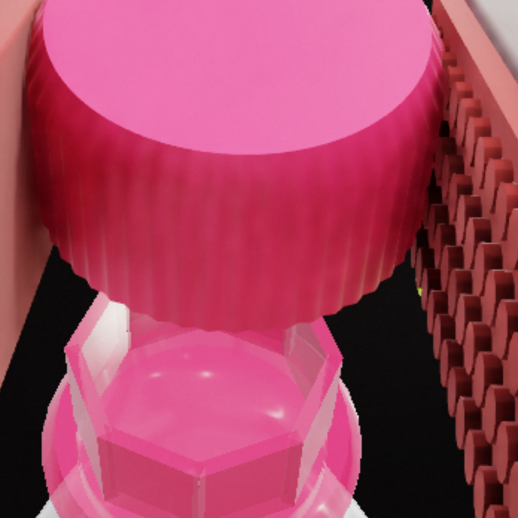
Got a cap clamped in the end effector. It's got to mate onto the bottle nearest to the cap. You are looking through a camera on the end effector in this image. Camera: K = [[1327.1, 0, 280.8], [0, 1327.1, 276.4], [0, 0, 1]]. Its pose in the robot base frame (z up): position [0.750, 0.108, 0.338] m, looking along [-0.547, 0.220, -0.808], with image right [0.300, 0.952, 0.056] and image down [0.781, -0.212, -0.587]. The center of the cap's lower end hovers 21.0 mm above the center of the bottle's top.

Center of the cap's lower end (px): x=232, y=182
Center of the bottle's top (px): x=204, y=352
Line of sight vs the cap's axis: 45 degrees
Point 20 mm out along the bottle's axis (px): x=206, y=214
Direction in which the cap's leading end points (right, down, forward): [-0.06, 0.66, 0.75]
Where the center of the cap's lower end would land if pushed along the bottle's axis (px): x=226, y=330

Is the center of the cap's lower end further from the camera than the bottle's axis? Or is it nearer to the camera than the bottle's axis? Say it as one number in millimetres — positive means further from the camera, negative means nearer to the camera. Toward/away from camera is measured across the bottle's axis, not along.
3

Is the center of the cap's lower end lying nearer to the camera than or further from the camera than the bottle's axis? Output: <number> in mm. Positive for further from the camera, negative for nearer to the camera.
3

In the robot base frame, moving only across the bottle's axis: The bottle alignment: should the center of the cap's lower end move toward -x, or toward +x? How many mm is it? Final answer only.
+x, 2 mm

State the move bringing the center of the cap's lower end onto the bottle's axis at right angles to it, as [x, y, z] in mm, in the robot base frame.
[1.9, -2.6, 0.0]

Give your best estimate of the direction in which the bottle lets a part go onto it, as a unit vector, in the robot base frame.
[0.00, 0.00, -1.00]

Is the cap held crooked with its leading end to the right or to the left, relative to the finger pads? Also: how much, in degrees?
0 degrees

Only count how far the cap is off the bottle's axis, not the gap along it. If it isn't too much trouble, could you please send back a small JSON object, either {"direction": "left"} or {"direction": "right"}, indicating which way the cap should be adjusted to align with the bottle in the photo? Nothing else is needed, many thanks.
{"direction": "left"}

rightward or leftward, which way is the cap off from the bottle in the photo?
rightward

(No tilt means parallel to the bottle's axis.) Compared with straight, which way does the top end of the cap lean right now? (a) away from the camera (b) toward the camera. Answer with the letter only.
a
